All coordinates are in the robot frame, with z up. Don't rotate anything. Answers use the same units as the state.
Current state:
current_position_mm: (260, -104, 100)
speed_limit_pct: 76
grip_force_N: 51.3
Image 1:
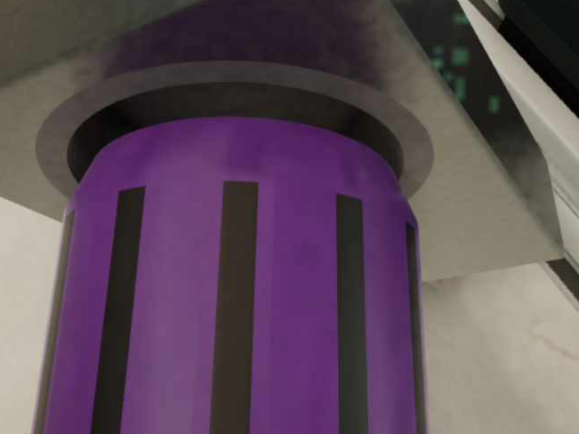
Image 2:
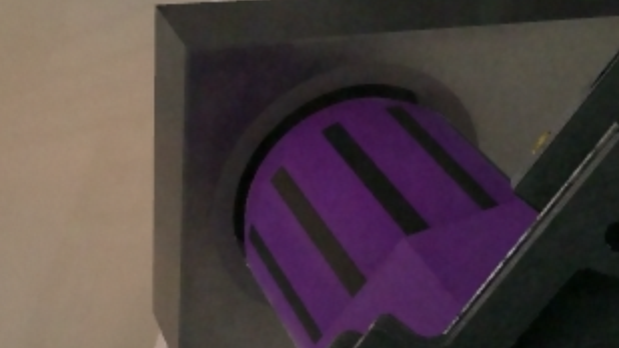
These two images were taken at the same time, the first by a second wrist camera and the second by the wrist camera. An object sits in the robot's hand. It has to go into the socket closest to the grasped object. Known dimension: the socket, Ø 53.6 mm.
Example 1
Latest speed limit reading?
76%
